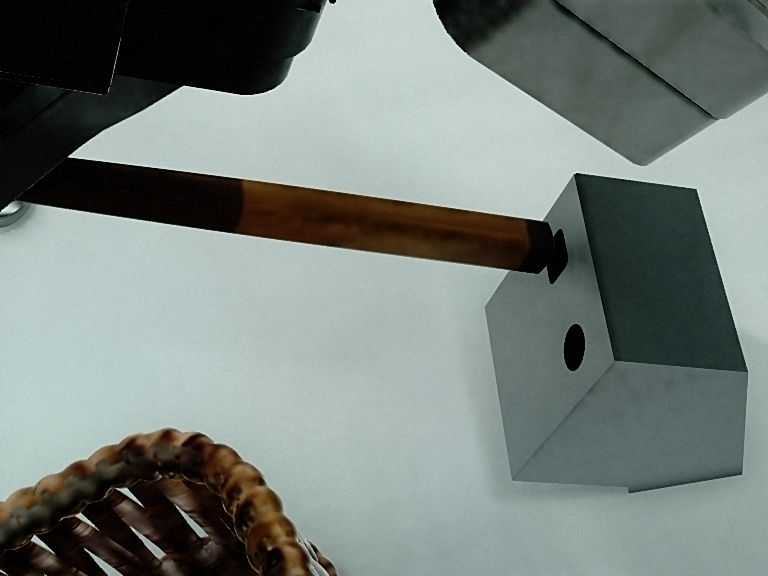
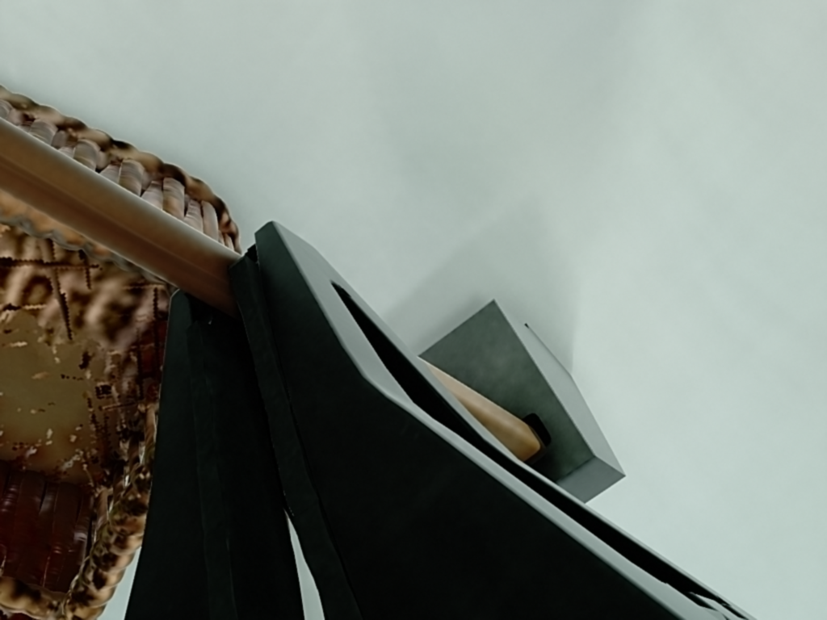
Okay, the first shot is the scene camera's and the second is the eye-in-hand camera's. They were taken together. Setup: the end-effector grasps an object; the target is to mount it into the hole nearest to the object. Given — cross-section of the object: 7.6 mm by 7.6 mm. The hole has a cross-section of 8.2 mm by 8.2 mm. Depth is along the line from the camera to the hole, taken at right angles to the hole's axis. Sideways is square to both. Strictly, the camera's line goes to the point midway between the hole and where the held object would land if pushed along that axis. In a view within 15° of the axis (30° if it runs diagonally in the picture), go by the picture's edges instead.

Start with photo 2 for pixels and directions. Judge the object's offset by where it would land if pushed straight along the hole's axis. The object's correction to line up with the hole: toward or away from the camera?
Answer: Away

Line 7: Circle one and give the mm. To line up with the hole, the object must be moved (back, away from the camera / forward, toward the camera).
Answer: Back, away from the camera, 3 mm

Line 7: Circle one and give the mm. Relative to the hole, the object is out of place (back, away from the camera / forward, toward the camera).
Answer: Forward, toward the camera, 3 mm

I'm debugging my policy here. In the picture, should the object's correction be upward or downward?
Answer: Upward

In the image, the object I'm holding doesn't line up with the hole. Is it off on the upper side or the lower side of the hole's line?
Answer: lower

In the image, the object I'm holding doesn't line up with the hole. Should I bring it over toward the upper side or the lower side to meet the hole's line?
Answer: upper
